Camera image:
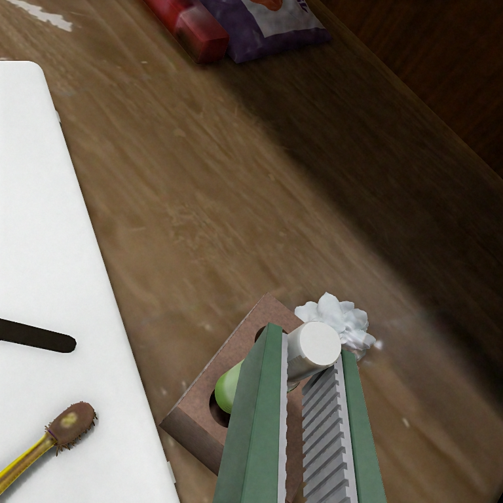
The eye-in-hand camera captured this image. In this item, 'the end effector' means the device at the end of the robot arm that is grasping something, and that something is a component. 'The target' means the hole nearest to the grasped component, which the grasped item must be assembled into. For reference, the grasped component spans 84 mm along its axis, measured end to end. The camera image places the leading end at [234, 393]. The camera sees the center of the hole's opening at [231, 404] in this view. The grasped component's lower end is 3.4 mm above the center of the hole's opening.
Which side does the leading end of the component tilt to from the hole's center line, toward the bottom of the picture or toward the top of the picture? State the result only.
up

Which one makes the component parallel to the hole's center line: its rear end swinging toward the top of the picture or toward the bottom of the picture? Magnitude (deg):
up, 4 deg

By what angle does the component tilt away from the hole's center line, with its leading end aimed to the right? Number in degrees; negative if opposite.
+1

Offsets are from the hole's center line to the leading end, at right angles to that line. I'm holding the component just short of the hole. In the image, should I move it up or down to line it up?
down

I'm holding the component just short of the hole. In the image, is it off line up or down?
up
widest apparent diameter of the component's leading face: 43 px
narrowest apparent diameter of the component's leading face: 39 px
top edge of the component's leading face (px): [234, 372]
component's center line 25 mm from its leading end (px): [251, 382]
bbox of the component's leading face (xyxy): [213, 372, 253, 414]
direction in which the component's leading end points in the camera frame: [-0.33, 0.44, 0.83]
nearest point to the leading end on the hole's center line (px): [233, 402]
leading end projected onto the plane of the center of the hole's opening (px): [231, 394]
